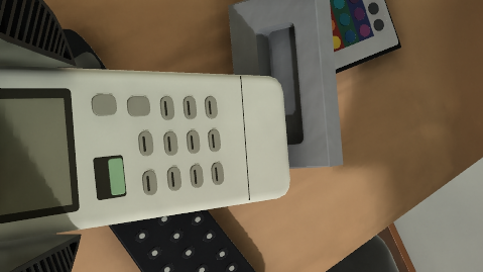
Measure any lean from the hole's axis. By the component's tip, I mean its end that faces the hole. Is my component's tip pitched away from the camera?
No.
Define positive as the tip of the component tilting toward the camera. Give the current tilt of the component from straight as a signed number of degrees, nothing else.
13
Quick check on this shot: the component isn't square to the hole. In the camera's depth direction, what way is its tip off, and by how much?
Toward the camera, 13°
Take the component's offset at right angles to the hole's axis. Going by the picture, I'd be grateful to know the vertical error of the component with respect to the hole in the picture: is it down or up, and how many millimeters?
Down, 25.0 mm
